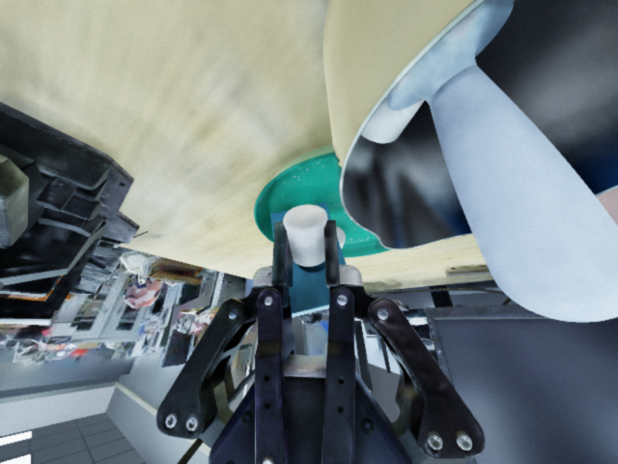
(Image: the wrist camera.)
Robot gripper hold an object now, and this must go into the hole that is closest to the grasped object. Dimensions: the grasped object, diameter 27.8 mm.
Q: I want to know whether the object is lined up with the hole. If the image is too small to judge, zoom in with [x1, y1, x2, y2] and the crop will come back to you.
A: [250, 200, 390, 340]
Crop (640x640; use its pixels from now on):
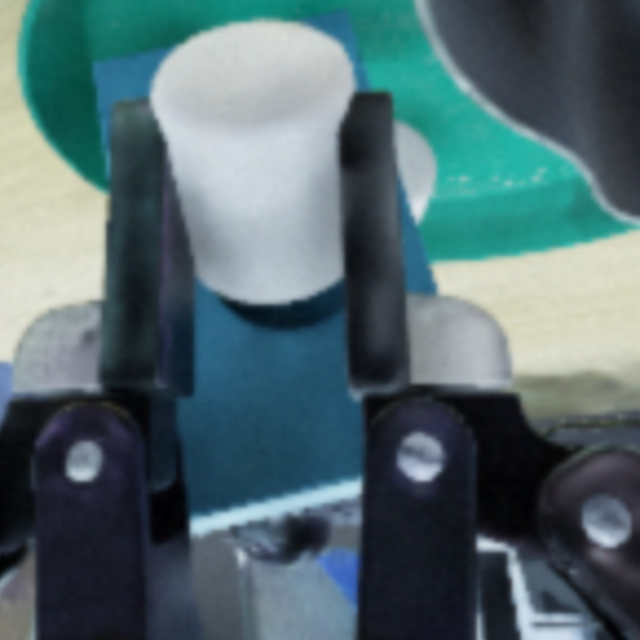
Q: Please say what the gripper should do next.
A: Swing the object's back end 22° to the near side, pivoting on its leading end. Shift the object 2 mm right and 8 mm to the far side. Then guide it straight in.
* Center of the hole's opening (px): (286, 246)
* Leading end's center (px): (274, 239)
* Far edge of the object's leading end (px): (267, 180)
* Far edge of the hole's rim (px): (275, 171)
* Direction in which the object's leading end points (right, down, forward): [0.10, 0.76, 0.64]
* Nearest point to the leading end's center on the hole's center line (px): (279, 191)
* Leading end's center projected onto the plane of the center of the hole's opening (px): (282, 289)
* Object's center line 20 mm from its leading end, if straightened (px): (266, 184)
